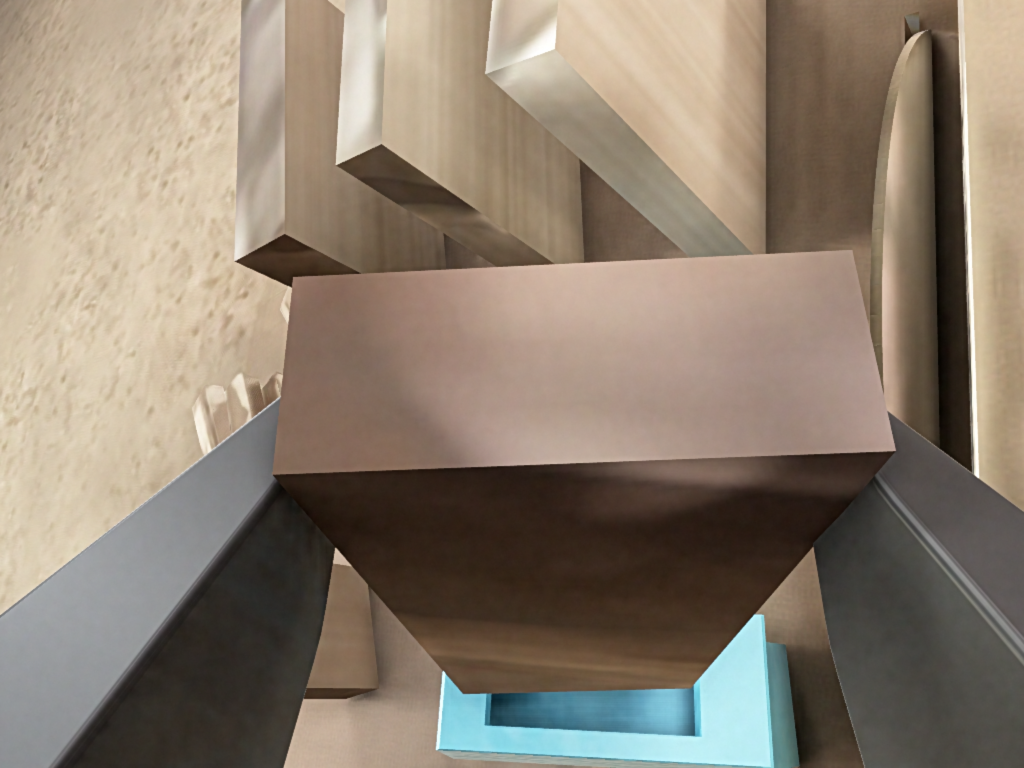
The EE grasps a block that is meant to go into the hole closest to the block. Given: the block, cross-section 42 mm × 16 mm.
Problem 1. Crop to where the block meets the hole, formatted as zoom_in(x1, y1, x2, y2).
zoom_in(310, 248, 830, 768)
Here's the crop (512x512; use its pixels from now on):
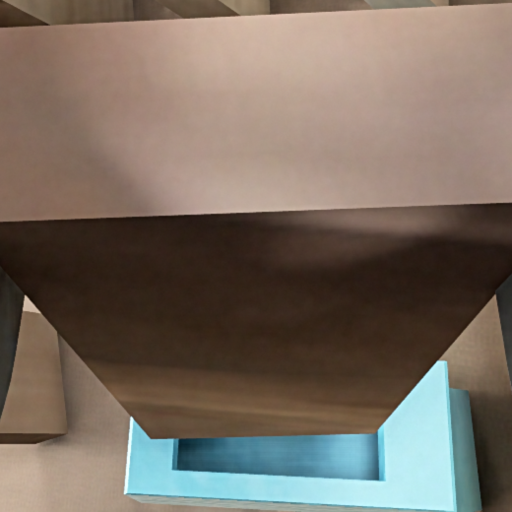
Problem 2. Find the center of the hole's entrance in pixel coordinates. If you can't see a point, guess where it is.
(278, 431)
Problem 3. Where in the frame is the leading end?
(260, 392)
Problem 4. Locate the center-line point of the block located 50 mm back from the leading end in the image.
(260, 330)
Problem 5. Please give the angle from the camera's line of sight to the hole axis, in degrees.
7°
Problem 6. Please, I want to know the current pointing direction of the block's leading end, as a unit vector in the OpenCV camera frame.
[0.06, 0.44, 0.90]
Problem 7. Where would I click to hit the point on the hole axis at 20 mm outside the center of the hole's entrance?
(279, 417)
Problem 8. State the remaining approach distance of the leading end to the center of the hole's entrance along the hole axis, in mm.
Hard to tell when looking along the axis: probably 9 to 30 mm. A side view would settle it.
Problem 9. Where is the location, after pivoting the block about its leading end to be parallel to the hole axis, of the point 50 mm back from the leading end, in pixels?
(258, 331)
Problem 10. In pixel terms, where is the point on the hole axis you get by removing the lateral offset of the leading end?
(279, 420)
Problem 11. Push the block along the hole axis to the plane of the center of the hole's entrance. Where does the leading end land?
(260, 406)
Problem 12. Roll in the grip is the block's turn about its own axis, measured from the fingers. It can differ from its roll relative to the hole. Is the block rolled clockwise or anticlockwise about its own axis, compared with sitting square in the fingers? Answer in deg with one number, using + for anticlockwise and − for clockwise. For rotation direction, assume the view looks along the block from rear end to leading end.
3
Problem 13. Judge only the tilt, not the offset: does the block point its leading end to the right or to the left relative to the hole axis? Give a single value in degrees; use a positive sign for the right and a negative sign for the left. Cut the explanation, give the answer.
0
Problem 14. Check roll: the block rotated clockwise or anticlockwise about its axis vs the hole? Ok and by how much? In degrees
Anticlockwise, 4°
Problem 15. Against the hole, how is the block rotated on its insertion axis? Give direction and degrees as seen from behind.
Anticlockwise 4°
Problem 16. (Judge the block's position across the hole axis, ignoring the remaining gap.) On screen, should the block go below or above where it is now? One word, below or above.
below
